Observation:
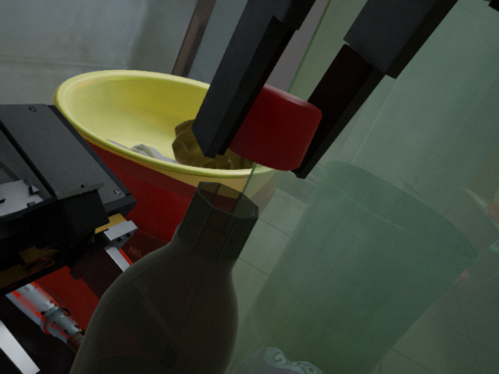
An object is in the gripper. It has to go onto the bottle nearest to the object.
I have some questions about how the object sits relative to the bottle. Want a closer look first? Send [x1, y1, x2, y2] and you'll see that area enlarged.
[150, 50, 370, 270]
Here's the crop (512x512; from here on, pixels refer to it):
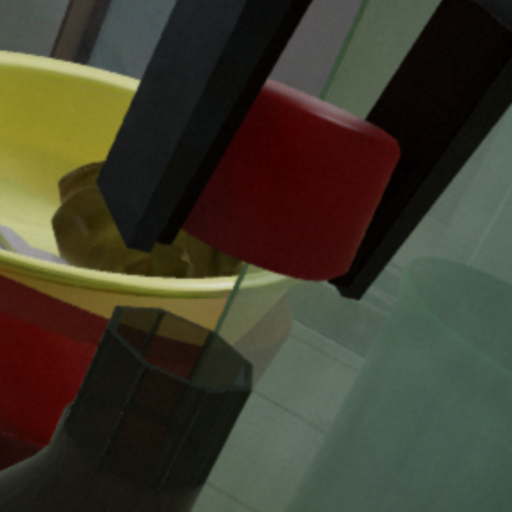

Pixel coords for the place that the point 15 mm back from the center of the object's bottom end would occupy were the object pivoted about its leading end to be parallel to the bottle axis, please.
(290, 152)

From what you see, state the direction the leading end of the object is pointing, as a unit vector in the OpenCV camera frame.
[-0.37, 0.88, 0.28]

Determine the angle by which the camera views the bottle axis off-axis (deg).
67

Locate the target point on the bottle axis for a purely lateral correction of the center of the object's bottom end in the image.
(234, 238)

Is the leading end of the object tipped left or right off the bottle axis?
right

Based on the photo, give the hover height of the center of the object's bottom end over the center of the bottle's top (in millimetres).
19

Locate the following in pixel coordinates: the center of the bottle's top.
(183, 346)

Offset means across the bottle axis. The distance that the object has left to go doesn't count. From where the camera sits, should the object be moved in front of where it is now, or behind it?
in front

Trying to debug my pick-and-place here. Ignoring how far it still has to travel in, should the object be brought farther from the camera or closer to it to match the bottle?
Closer

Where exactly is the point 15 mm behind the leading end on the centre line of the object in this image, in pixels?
(285, 149)

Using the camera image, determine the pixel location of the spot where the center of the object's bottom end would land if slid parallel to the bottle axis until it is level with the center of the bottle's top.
(196, 347)

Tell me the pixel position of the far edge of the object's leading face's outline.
(255, 224)

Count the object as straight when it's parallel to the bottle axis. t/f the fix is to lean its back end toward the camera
true

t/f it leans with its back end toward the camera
false
